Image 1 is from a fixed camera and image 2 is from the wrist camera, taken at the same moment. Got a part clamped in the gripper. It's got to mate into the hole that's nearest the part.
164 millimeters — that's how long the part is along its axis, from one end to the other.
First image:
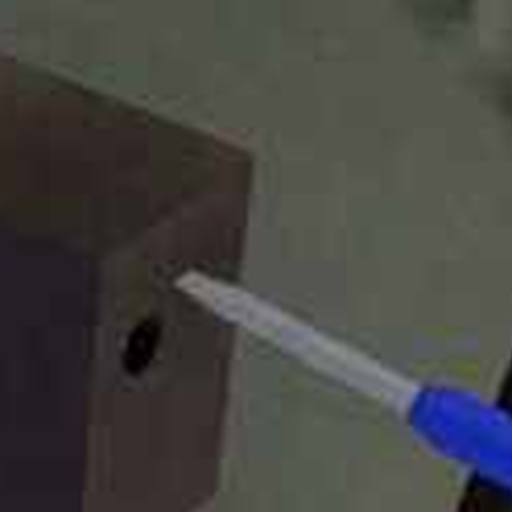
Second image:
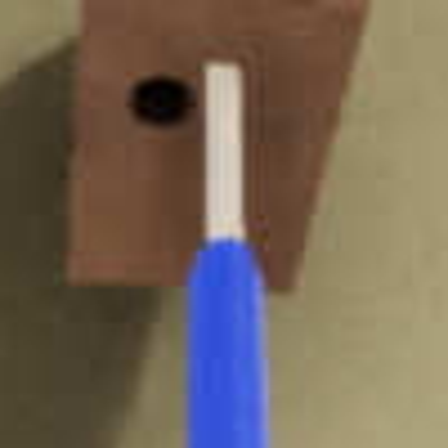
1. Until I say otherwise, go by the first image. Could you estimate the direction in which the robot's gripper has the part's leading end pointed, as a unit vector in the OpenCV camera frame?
[-0.84, -0.44, 0.32]

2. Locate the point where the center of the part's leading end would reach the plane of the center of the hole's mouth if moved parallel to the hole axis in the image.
[178, 275]

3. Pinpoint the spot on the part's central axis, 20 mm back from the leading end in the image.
[355, 369]

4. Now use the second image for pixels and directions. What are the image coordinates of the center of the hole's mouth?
[161, 101]

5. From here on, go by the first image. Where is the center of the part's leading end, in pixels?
[182, 276]

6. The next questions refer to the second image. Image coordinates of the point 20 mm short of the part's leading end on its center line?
[224, 198]

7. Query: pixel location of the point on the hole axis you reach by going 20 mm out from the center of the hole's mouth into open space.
[157, 220]

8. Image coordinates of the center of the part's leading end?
[223, 64]

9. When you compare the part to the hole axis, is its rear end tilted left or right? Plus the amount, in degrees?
0.4° left

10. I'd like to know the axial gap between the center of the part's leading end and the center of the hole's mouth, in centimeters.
0.04

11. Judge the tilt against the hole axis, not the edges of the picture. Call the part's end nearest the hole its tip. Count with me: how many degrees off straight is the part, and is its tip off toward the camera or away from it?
6.1 degrees, toward the camera.

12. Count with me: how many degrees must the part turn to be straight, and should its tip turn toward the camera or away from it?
6.1 degrees, away from the camera.

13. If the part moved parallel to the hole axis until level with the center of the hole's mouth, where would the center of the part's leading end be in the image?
[222, 62]

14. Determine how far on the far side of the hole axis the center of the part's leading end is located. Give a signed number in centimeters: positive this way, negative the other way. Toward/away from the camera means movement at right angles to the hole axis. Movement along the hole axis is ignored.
-0.49

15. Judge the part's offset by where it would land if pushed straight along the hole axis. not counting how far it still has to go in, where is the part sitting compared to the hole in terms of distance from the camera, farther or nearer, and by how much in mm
nearer, 4.9 mm

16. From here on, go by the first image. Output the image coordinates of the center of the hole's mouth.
[142, 346]

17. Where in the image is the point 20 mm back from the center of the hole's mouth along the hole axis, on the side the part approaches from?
[318, 423]

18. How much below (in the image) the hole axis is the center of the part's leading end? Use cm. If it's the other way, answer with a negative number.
-0.77

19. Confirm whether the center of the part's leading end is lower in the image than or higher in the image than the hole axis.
Higher

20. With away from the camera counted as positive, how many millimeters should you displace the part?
-1.1 mm

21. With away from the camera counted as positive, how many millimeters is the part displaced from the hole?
1.1 mm
